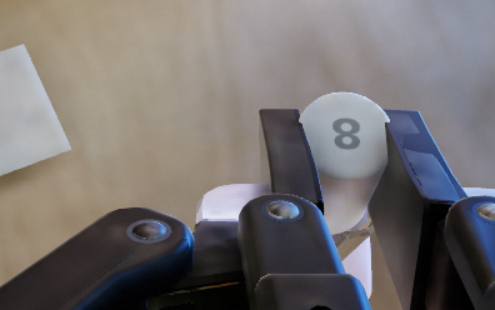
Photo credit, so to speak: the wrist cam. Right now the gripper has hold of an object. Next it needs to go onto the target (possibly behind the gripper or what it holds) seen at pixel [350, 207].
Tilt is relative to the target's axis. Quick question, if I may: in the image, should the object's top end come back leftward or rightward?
It should come back 7° rightward.
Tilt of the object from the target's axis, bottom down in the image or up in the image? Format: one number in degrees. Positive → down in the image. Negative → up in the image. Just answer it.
+3
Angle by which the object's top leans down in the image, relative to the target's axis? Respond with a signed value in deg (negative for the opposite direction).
-3
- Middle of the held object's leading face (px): x=324, y=193
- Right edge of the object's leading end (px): x=368, y=193
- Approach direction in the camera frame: [-0.13, 0.40, 0.91]
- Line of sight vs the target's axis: 25°
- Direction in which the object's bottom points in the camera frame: [-0.01, 0.45, 0.89]
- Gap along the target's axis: 6.5 mm
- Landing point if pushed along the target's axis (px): x=315, y=203
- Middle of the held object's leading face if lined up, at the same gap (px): x=360, y=197
